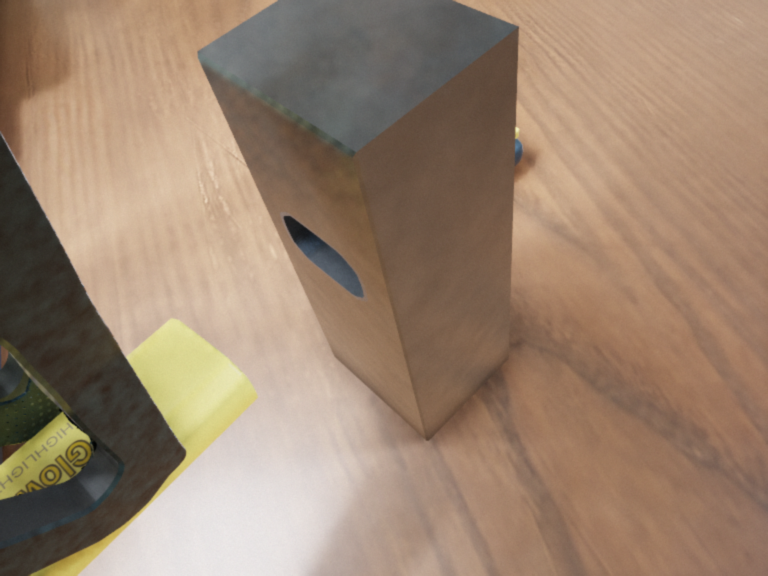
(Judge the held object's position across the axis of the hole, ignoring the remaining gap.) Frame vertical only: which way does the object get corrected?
Toward the top
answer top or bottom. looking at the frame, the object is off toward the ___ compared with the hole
bottom
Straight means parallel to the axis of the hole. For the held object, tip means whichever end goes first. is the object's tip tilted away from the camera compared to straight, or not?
yes
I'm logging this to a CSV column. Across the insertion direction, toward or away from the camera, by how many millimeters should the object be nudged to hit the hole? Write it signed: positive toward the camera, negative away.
-7.0
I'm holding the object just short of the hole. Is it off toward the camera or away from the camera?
It's off toward the camera.
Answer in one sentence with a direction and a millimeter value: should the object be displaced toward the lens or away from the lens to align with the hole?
It should be displaced 7.0 mm away from the lens.
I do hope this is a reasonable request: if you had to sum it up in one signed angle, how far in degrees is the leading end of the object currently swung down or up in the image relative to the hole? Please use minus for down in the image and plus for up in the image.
+3°
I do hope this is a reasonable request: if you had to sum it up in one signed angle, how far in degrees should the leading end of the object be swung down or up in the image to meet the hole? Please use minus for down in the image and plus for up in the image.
-3°
